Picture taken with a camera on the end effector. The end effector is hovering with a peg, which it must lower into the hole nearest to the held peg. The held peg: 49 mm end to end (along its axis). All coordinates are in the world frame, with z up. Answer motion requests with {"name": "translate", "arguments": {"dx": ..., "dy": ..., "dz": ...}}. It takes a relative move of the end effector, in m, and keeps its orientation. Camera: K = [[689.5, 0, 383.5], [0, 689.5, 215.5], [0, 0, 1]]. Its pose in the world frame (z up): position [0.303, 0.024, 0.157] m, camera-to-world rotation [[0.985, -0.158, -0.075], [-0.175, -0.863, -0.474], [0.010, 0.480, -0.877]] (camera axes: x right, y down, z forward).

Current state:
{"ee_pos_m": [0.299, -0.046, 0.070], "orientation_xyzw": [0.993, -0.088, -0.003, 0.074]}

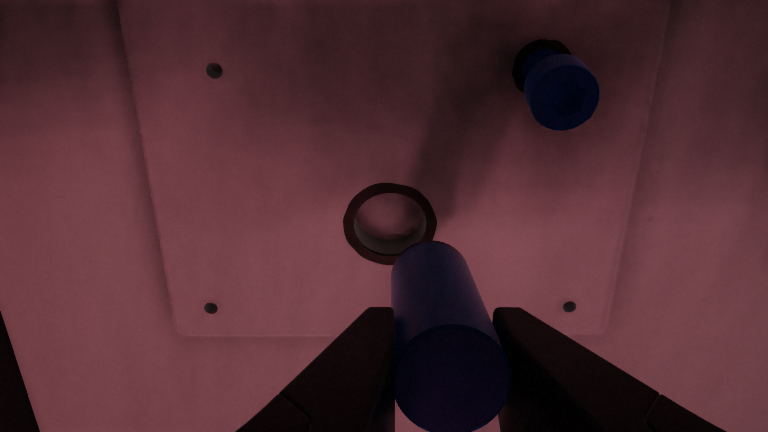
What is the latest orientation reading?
[0.993, -0.088, -0.003, 0.074]
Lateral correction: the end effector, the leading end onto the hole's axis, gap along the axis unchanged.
{"name": "translate", "arguments": {"dx": -0.008, "dy": 0.000, "dz": 0.000}}
